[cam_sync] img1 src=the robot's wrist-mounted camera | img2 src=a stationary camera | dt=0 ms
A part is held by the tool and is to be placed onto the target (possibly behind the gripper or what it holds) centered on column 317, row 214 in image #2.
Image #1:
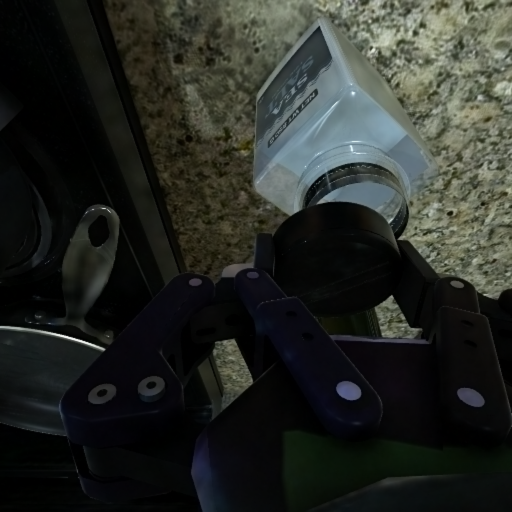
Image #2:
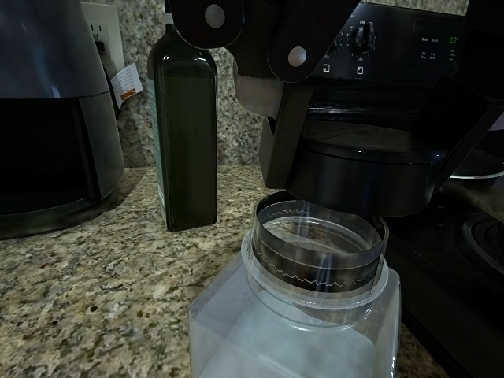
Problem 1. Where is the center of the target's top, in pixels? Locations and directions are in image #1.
(356, 224)

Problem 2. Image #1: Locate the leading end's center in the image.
(330, 248)

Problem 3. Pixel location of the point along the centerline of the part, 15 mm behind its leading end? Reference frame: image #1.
(334, 273)

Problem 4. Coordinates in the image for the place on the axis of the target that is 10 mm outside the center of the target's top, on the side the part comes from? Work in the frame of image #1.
(360, 239)

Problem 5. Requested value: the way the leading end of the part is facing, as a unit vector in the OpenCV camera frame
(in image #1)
[0.03, -0.72, 0.69]

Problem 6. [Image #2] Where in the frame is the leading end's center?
(346, 183)

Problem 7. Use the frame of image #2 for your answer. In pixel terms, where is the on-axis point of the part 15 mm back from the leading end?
(354, 144)

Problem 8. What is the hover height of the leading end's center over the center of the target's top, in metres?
0.010 m

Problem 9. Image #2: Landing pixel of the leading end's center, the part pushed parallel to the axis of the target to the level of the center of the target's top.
(341, 206)

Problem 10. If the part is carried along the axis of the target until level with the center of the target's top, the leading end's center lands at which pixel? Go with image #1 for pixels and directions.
(327, 234)

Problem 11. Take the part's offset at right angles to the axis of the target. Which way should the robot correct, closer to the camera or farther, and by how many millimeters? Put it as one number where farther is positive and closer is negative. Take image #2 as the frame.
-11 mm

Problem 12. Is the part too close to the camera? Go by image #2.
No.

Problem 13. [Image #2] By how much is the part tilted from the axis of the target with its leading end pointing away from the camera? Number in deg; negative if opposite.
-1

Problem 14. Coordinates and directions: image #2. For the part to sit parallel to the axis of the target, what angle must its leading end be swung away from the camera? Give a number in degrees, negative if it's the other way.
1

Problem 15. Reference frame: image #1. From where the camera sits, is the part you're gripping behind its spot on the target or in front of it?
Behind

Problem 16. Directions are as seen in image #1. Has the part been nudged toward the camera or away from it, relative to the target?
Away from it
